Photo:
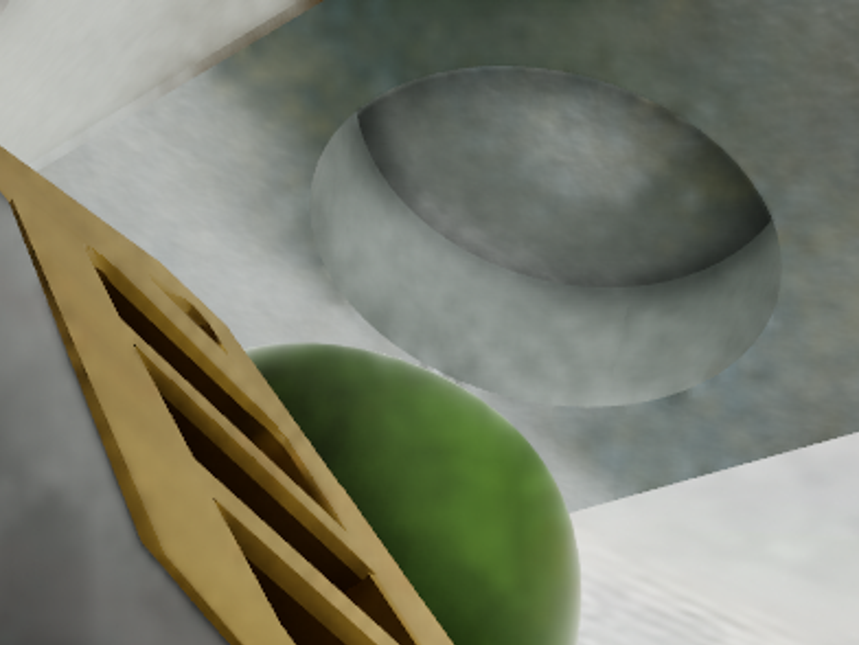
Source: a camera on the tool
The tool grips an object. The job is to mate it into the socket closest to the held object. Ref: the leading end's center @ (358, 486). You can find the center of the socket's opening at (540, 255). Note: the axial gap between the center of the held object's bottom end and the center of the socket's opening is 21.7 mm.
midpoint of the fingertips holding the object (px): (327, 541)
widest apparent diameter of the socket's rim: 480 px
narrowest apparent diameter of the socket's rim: 328 px
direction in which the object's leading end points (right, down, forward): [0.20, -0.77, 0.61]
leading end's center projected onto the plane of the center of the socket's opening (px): (440, 219)
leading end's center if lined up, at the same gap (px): (470, 524)
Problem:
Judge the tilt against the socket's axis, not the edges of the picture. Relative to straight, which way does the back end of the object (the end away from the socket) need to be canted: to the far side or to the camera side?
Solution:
Far side
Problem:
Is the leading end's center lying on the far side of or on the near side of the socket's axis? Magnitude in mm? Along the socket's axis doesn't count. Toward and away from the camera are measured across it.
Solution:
1 mm to the near side
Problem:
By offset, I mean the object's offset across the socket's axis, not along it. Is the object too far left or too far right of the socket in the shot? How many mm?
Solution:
Left, 7 mm
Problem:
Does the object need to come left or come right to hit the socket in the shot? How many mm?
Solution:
Right, 7 mm
